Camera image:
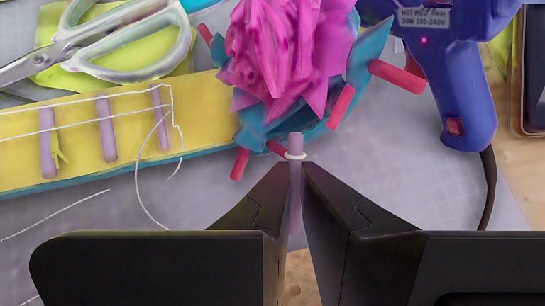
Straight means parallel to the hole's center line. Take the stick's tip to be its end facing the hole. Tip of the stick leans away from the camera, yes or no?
No

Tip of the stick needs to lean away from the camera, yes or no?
Yes

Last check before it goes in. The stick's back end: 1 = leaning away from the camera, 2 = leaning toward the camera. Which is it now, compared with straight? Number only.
1

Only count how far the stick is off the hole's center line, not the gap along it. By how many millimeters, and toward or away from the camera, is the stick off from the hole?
1.7 mm away from the camera.

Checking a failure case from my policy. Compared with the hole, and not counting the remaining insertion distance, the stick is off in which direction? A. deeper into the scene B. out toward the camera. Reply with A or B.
A

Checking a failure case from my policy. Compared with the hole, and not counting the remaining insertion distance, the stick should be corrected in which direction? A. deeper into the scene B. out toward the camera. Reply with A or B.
B
